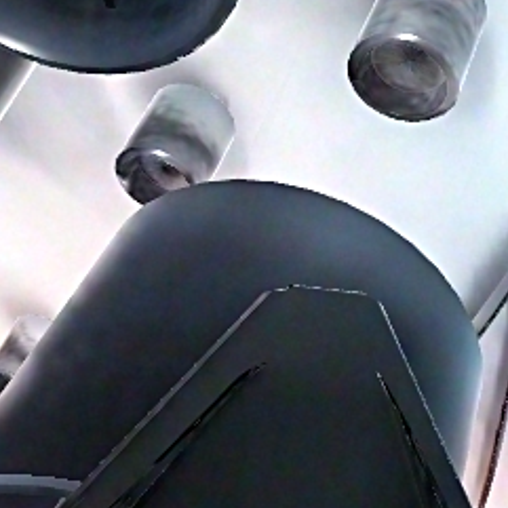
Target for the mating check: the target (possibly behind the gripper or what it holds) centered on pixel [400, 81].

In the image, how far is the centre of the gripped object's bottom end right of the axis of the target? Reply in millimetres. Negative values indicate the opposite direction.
-1
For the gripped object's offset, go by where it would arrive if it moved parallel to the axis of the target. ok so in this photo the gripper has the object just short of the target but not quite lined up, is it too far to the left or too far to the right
too far to the left
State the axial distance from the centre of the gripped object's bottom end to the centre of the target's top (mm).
49 mm
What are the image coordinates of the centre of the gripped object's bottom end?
[282, 343]
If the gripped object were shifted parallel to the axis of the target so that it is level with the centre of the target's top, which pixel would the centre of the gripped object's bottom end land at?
[386, 98]
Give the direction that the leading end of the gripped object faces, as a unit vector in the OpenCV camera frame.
[0.32, -0.58, 0.75]
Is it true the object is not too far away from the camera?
No
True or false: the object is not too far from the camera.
False
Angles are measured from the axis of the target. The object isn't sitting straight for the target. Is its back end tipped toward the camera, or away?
Toward
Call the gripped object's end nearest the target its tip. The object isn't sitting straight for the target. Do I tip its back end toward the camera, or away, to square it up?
Away
